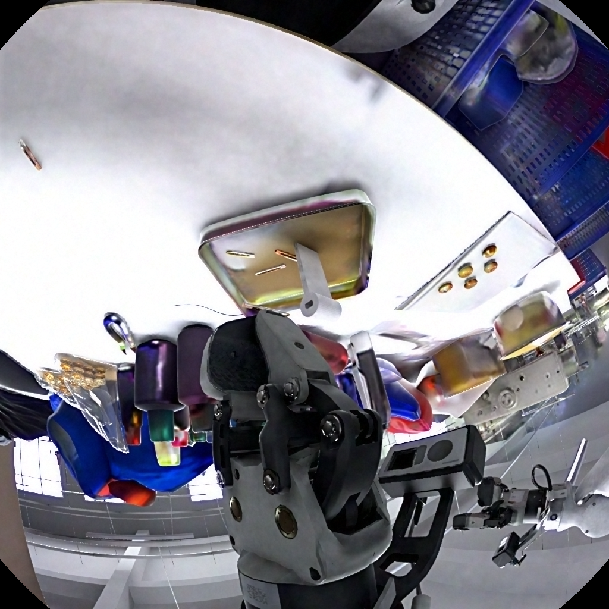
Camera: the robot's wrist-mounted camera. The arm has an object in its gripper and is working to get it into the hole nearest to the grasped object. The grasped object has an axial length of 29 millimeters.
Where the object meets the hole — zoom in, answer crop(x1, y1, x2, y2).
crop(240, 270, 340, 370)
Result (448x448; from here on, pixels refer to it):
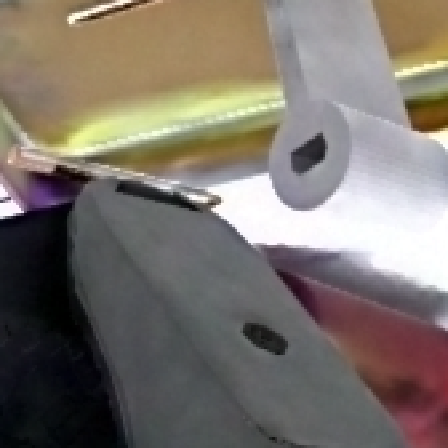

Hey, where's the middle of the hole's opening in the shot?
x=308, y=155

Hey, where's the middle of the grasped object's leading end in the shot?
x=219, y=204

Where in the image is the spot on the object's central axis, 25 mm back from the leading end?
x=42, y=162

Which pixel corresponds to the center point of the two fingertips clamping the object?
x=127, y=165

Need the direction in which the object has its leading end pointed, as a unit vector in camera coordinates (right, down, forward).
[0.77, 0.21, 0.61]

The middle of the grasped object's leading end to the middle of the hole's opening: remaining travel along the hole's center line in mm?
18.5 mm

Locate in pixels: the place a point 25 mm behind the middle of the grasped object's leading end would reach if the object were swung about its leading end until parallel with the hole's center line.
x=53, y=163

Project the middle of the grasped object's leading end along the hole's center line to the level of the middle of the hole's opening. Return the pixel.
x=322, y=229

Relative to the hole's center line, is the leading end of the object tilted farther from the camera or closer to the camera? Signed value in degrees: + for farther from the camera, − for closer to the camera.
-6

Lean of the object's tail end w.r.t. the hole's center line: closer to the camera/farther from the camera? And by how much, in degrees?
farther, 6 deg

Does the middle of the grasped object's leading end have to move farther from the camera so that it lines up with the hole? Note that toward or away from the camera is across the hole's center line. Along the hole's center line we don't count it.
yes

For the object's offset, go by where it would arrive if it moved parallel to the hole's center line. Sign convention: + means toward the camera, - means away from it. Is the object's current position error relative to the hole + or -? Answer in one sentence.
The error is +.

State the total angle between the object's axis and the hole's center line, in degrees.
6 deg
